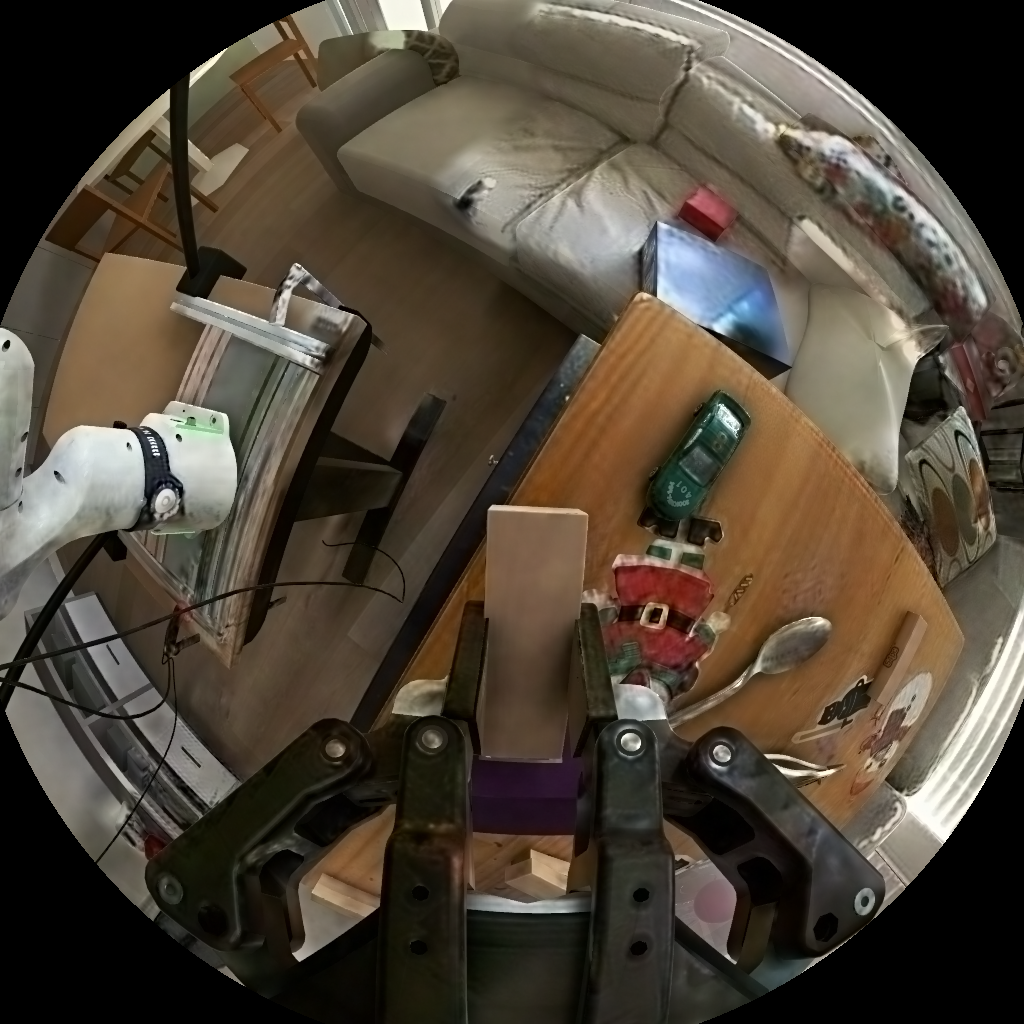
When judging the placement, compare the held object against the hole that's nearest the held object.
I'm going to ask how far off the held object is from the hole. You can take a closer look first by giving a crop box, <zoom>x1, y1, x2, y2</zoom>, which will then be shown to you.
<zoom>290, 400, 750, 860</zoom>
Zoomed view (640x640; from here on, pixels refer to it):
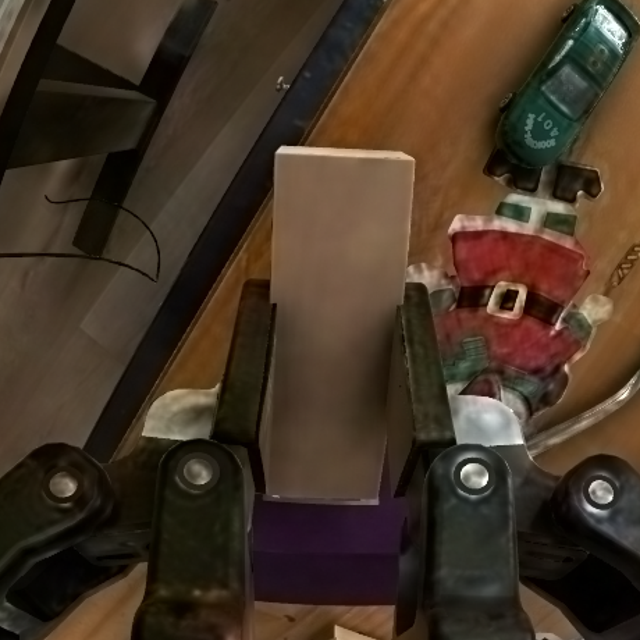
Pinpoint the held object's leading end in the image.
(321, 478)
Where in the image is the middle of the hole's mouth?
(321, 477)
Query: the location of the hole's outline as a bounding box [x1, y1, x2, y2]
[272, 454, 369, 500]
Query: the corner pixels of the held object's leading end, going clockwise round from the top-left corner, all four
(271, 456), (372, 460), (377, 499), (265, 495)
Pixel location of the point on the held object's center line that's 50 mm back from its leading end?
(336, 280)
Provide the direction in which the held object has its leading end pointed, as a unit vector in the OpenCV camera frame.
[-0.05, 0.99, 0.10]
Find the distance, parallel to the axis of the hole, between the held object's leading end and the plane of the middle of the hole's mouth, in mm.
18 mm
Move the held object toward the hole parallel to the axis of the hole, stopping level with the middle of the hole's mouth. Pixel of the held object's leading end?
(318, 519)
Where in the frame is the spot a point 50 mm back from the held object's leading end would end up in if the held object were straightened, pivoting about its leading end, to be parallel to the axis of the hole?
(335, 301)
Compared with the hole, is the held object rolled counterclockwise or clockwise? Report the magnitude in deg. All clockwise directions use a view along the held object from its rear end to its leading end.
Counterclockwise, 0.8 degrees
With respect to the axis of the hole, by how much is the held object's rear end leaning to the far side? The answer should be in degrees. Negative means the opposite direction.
10.7
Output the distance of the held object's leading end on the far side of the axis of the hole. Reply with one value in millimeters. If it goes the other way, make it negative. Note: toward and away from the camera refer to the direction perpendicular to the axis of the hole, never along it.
-15
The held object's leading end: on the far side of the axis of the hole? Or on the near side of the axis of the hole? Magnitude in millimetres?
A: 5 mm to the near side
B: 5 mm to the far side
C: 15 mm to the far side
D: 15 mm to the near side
D
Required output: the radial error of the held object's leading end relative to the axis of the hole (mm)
15 mm
